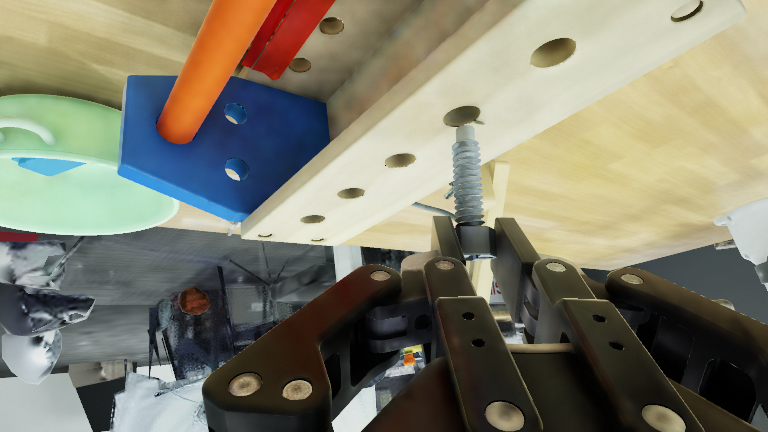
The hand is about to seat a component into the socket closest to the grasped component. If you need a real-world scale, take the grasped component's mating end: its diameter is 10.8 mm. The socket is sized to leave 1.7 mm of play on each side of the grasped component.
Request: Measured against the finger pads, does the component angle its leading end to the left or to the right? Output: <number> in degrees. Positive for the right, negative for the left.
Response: -1.5

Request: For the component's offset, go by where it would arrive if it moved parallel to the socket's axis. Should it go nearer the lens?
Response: Yes

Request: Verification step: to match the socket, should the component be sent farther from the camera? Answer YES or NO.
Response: NO

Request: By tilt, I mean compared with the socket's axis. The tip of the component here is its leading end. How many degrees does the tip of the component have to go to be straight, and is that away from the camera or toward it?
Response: 4.8°, away from the camera

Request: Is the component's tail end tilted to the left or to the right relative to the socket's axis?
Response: Left

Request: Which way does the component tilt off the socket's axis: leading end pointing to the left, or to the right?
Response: Right
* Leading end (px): (464, 128)
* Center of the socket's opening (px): (462, 116)
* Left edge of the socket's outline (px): (443, 121)
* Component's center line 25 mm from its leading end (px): (468, 189)
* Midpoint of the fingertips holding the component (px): (470, 241)
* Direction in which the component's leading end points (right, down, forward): [-0.01, -0.97, 0.22]
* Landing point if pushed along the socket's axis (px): (463, 120)
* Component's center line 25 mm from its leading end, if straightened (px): (477, 186)
